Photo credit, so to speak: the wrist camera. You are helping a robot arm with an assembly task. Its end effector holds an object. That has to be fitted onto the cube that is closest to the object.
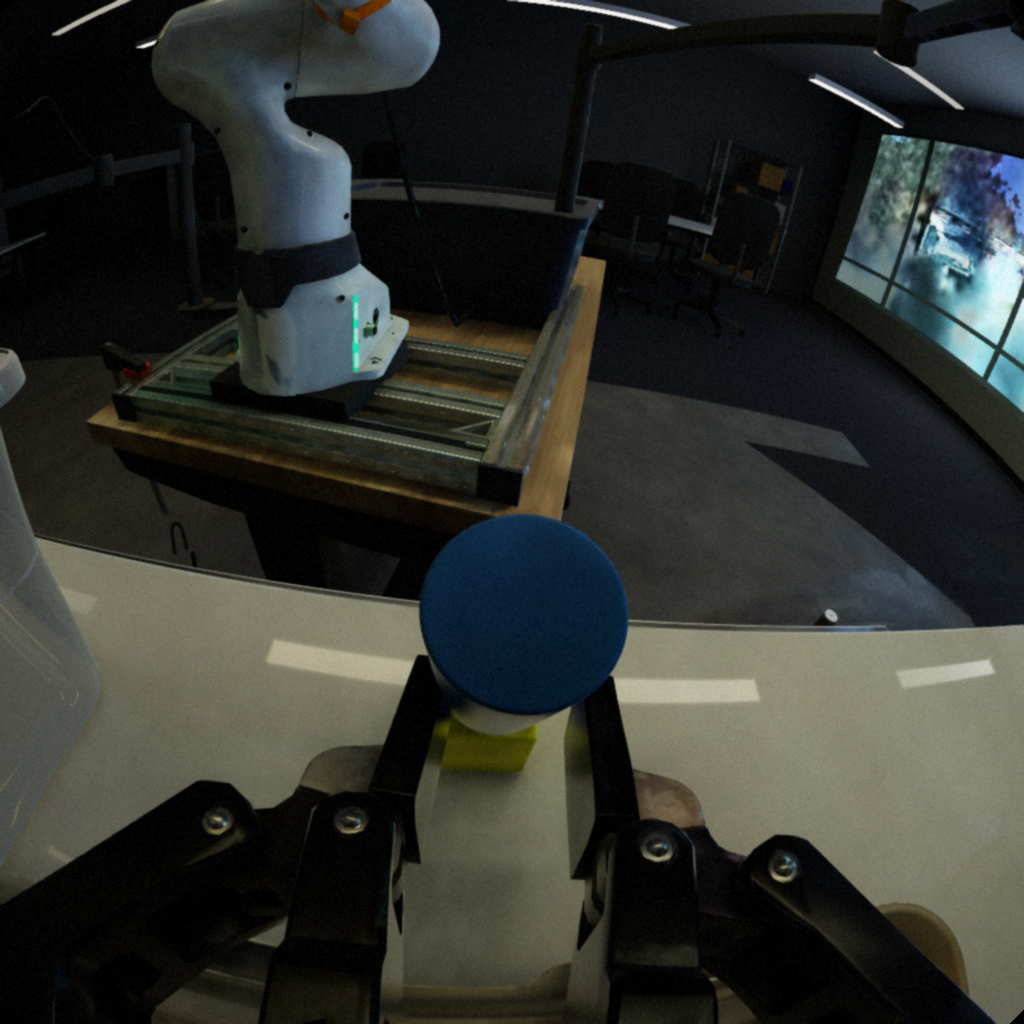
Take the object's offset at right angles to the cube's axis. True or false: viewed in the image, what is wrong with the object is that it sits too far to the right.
True
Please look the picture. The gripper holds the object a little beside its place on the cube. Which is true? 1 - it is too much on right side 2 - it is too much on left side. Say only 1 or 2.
1
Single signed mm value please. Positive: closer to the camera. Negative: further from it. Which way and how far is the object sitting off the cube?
-1
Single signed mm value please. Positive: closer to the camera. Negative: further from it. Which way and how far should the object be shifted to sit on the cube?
1
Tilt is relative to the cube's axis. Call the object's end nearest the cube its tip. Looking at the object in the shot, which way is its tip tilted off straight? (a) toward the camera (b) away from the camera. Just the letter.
b
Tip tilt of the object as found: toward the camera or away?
As found, the tip is tilted 20° away from the camera.
